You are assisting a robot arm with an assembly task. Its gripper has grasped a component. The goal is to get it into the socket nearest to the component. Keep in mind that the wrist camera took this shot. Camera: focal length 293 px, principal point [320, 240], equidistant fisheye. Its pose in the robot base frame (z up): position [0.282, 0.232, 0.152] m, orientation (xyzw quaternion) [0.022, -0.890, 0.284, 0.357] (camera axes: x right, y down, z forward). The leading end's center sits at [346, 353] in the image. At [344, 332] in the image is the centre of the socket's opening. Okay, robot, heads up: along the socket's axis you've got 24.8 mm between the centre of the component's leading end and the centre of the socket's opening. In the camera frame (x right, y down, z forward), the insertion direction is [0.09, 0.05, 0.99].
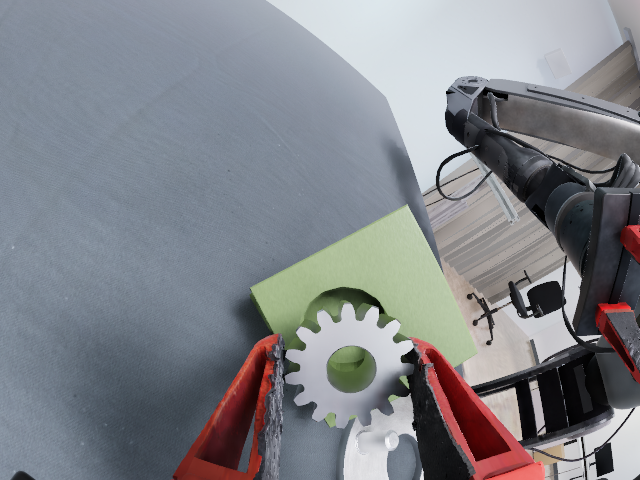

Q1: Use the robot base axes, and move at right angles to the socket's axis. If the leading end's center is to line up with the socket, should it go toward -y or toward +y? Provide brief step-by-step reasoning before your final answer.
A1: Move to the right ≈ -0.6 mm, along [-0.69, 0.19, 0.70]
Move away from the viewer ≈ -2.3 mm, along [-0.21, 0.87, -0.45]
y: -0.6 × 0.19 + -2.3 × 0.87 = -2.1 mm
Answer: -y
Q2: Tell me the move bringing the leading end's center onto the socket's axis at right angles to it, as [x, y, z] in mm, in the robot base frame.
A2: [0.9, -2.1, 0.6]
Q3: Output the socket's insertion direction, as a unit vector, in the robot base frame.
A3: [-0.70, -0.46, -0.55]
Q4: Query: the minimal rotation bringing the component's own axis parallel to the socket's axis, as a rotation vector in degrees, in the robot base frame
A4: [-6, 5, 3]
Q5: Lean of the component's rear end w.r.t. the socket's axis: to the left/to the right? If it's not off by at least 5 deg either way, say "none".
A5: none
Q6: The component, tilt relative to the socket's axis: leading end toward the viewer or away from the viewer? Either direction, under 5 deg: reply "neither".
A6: Away
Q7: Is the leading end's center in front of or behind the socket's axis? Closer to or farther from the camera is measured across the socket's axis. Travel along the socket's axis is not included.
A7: Behind
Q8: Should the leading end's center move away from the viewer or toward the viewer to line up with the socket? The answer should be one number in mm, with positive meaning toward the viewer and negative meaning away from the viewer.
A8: 2.3
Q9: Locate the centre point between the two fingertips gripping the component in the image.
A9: [347, 353]
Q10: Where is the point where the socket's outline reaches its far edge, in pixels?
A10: [344, 374]
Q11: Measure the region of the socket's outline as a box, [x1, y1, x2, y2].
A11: [299, 286, 390, 373]
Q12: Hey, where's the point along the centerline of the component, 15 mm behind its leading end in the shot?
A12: [348, 362]
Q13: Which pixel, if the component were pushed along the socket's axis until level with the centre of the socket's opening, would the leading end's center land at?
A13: [346, 336]
